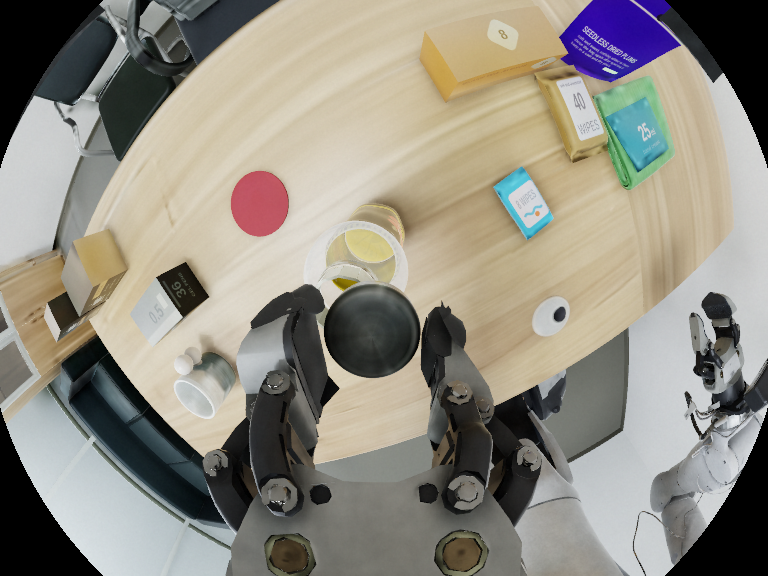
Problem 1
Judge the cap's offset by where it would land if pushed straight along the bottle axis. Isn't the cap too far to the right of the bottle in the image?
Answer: Yes

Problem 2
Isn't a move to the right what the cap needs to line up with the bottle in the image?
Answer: No

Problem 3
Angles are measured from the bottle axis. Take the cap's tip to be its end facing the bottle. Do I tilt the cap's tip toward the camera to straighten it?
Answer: Yes.

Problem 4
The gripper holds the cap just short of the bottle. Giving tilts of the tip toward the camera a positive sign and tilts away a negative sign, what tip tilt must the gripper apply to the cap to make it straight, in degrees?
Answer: +15°

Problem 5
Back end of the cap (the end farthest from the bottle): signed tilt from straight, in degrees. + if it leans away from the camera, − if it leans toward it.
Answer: -15°
